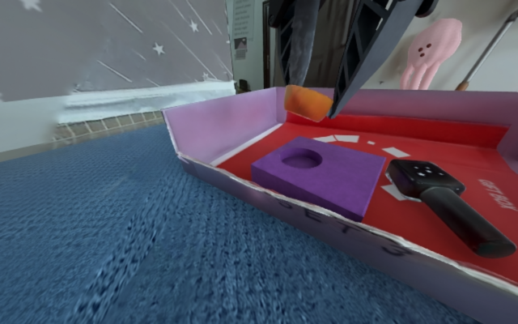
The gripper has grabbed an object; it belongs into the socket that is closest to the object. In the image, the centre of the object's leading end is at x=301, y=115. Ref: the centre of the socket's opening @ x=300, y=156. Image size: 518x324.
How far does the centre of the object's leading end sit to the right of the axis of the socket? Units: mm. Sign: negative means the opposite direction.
-3
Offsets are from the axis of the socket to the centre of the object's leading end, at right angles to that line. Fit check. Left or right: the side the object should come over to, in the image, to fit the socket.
Right
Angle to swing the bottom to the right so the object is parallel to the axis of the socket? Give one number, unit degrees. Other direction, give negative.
18.4
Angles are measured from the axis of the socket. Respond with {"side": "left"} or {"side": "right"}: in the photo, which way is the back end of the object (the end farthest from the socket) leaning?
{"side": "right"}
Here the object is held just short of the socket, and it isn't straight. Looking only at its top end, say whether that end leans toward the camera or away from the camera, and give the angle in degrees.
Away from the camera, 16.5°
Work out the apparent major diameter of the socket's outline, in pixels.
44
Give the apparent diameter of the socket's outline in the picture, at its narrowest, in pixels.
20
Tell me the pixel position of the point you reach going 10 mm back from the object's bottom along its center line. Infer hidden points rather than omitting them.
x=306, y=103
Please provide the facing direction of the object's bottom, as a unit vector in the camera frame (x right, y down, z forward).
[-0.34, 0.88, 0.32]
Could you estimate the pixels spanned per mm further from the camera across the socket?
0.5
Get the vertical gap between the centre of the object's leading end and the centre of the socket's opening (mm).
37
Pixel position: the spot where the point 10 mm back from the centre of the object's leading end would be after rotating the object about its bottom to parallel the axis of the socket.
x=302, y=102
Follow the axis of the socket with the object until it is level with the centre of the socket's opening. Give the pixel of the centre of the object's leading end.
x=296, y=156
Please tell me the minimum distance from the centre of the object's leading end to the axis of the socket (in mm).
3
